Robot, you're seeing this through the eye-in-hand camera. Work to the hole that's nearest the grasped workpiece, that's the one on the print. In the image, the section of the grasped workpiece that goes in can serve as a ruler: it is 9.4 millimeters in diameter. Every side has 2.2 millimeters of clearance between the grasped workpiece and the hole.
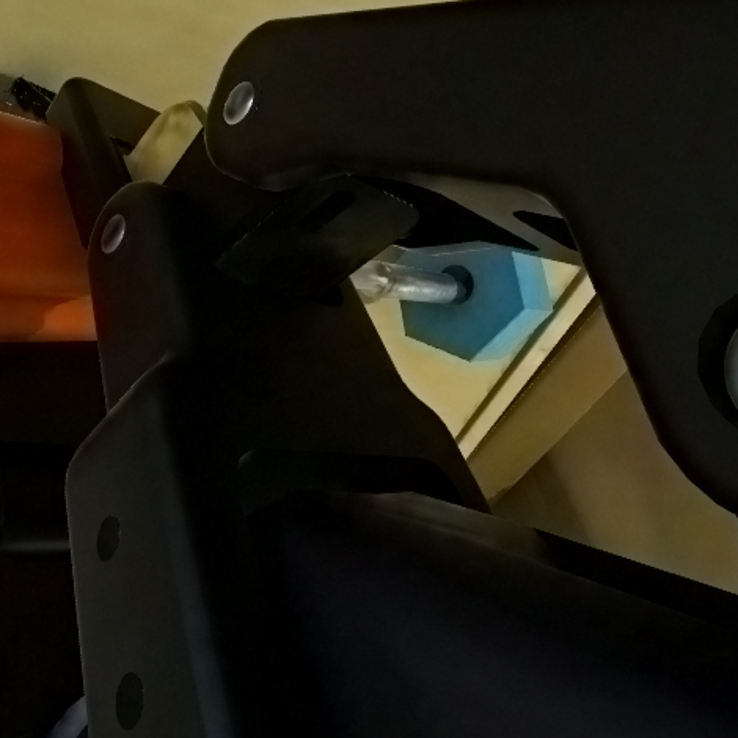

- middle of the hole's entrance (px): [455, 284]
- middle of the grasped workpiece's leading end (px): [463, 291]
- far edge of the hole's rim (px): [437, 282]
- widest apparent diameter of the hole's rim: 41 px
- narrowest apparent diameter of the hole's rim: 37 px
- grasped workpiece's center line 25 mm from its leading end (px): [431, 286]
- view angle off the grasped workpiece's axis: 24 degrees
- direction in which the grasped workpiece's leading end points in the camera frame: [0.49, 0.16, 0.86]
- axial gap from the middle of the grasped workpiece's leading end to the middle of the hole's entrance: 1.4 mm
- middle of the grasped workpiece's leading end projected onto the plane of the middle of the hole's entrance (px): [465, 291]
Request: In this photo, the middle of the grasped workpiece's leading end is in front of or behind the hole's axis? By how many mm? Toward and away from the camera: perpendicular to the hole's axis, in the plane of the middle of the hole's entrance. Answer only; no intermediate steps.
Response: 4.1 mm in front
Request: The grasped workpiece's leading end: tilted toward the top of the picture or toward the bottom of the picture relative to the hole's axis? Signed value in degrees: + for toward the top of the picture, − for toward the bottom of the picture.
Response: 0
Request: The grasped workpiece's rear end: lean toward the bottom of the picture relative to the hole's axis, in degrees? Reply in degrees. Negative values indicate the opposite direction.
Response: 0
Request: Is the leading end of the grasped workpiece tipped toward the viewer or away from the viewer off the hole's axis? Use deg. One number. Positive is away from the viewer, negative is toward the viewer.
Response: 1
